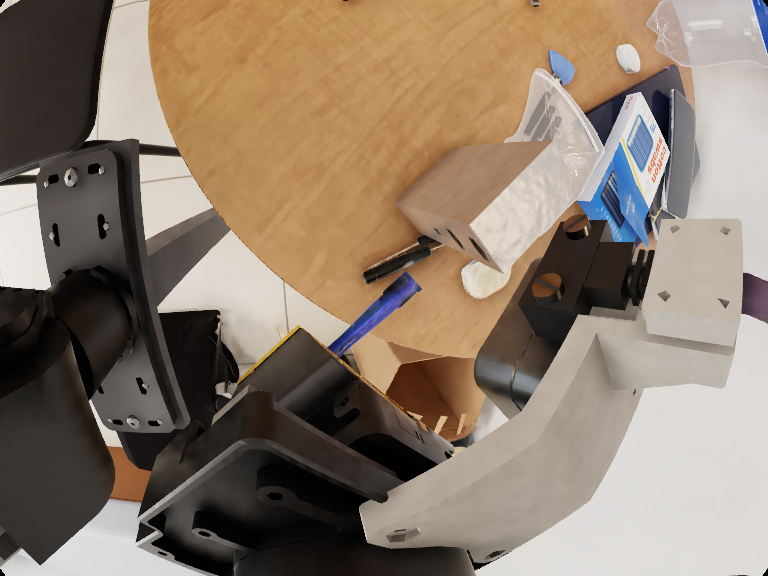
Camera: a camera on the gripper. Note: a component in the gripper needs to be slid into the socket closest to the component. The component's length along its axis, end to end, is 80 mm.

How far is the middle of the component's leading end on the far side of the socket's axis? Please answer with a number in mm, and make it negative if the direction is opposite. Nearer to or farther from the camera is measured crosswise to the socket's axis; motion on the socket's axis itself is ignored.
-7
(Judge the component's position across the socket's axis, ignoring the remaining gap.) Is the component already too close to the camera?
Yes
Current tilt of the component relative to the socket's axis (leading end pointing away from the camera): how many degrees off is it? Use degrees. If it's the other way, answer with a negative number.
+1.0
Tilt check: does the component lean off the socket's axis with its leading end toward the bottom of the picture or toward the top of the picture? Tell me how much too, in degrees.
Down, 1.9°
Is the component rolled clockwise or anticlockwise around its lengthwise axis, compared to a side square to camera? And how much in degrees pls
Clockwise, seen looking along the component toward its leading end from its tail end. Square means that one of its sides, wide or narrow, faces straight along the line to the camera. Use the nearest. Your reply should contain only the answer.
Clockwise, 28.0°
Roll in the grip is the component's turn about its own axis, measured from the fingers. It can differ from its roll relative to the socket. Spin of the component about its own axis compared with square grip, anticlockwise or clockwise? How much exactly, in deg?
Clockwise, 0.3°
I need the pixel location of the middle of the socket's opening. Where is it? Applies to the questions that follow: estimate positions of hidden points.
(456, 239)
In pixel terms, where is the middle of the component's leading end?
(414, 279)
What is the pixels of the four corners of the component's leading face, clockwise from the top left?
(405, 269), (407, 271), (422, 289), (420, 286)
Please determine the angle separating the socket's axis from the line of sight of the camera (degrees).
77.5°
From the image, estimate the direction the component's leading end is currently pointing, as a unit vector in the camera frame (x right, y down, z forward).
[0.74, -0.68, -0.03]
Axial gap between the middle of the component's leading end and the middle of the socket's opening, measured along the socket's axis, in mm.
27 mm
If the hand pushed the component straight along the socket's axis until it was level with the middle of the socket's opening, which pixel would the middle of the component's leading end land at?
(457, 236)
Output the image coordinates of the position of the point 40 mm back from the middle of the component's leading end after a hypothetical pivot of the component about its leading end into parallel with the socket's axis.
(349, 342)
